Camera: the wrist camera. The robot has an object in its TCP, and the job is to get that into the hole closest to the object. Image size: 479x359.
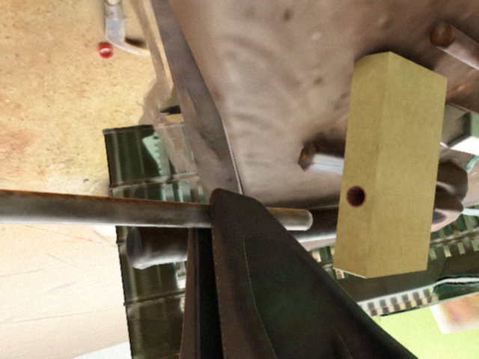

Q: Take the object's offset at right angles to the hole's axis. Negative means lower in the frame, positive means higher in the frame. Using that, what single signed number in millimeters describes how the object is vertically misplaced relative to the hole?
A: -7 mm

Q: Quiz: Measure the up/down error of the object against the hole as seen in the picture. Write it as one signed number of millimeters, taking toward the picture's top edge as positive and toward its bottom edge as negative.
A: -7 mm

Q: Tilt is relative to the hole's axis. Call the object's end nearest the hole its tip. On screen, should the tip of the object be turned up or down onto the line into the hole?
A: up

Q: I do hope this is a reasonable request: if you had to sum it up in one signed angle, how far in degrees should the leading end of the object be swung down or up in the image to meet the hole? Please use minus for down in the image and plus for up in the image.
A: +2°

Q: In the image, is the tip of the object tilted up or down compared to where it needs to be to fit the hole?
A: down

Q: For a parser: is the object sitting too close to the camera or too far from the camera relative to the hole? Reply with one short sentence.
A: It is too close to the camera.

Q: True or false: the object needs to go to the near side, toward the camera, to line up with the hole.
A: False

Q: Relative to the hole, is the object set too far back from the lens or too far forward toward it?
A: Too far forward toward the lens, 7 mm.
